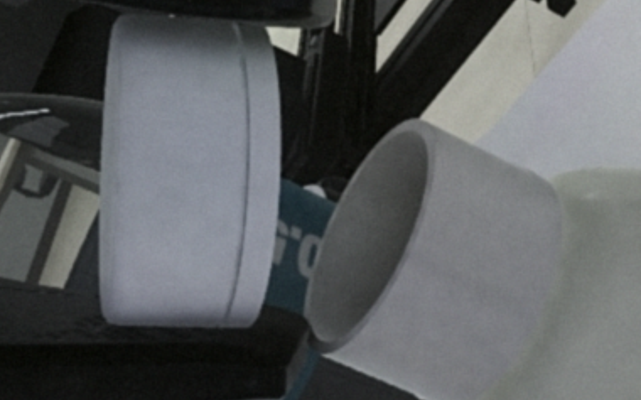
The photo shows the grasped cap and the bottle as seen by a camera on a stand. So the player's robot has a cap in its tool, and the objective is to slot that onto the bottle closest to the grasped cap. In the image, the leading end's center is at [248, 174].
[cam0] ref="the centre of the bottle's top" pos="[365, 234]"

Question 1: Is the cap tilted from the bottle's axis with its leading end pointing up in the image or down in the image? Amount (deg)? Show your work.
Leading end at [248, 174]
10 mm back along its center line: [169, 171]
If it were straight, that would be at [177, 142]
The difference has a component of 30.0 px down in the image
At about 8.02 px/mm, that's 30.0 / 8.02 = 3.7 mm
Its back end leans asin(3.7 / 10) = 22° that way, so its leading end points up in the image
Answer: 22° up
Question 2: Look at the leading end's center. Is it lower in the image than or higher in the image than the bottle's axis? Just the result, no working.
higher
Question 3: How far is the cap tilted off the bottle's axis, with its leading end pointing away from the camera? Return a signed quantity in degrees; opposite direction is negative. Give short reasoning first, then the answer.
If it were straight, the cap would be seen about 77° from end-on
It's seen about 80° from end-on
Its back end leans 80 - 77 = 3° farther from the camera, so its leading end points closer to the camera
Answer: -3
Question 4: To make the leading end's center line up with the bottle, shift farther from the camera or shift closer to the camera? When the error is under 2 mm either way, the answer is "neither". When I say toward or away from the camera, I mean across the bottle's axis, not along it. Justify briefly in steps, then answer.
Leading end at [248, 174], bottle at [365, 234]
Gap along the axis ≈ 16.8 mm
Pushed straight on, it lands at [361, 226]
Its miss has a component of 6.6 px farther from the camera
Scale that way ≈ 2.53 px/mm
Offset = 6.6 / 2.53 = 2.6 mm
Answer: closer
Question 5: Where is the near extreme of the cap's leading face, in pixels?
[279, 190]
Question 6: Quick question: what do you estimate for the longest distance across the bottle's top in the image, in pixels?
256
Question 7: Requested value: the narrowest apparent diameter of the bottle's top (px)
86
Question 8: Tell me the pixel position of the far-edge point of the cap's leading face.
[225, 162]
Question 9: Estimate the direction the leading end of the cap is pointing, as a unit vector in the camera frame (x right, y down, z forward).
[0.95, 0.04, 0.30]
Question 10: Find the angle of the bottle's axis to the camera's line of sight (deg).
70
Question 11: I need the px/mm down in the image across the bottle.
7.7
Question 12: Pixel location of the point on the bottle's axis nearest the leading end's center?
[250, 181]
